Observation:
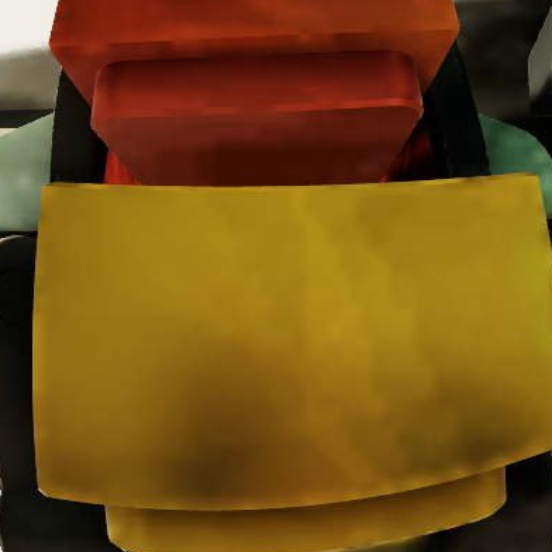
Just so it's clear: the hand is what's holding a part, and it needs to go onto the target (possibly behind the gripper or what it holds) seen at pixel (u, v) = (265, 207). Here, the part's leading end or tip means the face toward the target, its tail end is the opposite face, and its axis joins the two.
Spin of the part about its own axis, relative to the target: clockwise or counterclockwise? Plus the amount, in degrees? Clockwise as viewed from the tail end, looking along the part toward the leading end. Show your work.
Across its leading end, its midline runs from (133, 253) to (398, 246)
Matched to the target, that would run from (136, 254) to (401, 244)
So it's rolled about 5° clockwise
=> clockwise, 5°

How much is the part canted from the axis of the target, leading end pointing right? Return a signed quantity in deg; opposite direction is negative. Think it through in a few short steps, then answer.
Leading end at (268, 254)
20 mm back along its center line: (277, 419)
If it were straight, that would be at (279, 420)
The difference has a component of 1.8 px left
At about 8.95 px/mm, that's 1.8 / 8.95 = 0.2 mm
Its tail end leans asin(0.2 / 20) = 1° that way, so its leading end points right
=> +1

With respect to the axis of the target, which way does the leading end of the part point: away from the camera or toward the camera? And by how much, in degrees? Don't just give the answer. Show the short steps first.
If it were straight, the part would be seen about 82° from end-on
It's seen about 83° from end-on
Its tail end leans 83 - 82 = 1° away from the camera, so its leading end points toward the camera
=> toward, 1°

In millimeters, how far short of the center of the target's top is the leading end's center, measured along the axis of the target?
6.3 mm

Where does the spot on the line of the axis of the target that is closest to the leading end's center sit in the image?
(268, 256)

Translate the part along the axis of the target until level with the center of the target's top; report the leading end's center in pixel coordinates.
(265, 203)
